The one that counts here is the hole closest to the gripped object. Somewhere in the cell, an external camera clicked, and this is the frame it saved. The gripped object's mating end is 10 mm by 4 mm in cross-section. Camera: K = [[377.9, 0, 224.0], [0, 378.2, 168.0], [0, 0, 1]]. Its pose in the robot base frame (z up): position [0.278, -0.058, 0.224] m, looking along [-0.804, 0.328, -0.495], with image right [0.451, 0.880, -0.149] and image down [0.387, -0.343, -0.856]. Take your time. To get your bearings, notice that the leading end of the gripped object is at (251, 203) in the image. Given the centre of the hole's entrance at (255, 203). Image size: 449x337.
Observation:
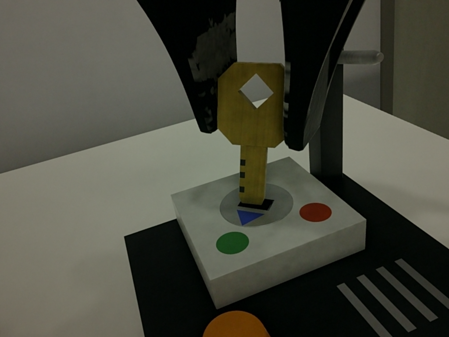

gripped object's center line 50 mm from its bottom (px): (257, 74)
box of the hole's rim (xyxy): [239, 197, 272, 209]
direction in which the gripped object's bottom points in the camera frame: [-0.02, 0.95, 0.32]
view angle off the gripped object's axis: 66°
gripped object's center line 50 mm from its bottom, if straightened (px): (234, 81)
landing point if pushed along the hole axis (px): (252, 206)
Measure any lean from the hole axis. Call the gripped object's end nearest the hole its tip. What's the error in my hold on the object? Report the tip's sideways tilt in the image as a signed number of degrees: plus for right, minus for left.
-9°
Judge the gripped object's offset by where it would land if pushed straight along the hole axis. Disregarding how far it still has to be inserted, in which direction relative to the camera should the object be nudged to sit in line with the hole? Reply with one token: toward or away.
away
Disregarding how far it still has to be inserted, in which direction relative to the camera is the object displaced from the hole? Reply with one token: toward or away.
toward
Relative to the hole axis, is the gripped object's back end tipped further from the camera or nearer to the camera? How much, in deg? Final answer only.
further, 11°
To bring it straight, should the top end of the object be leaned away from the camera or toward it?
Lean it 11 degrees toward the camera.
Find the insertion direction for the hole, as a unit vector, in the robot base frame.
[0.00, 0.00, -1.00]
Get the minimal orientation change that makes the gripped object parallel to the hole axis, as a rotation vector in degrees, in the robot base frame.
[14, 6, 0]
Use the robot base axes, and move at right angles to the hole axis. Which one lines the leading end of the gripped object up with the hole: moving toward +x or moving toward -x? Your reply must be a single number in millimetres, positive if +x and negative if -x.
-1
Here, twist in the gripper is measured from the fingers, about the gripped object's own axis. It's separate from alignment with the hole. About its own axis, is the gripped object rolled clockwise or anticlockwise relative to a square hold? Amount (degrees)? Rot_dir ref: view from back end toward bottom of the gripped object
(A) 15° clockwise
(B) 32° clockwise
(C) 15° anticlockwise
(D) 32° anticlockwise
C
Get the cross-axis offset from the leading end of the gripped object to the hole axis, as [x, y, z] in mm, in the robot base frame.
[-1.3, 2.5, 0.0]
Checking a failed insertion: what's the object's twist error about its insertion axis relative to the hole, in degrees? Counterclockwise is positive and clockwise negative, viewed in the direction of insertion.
11°
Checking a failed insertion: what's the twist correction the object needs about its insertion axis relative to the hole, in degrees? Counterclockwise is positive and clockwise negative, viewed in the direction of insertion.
-11°
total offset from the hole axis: 3 mm
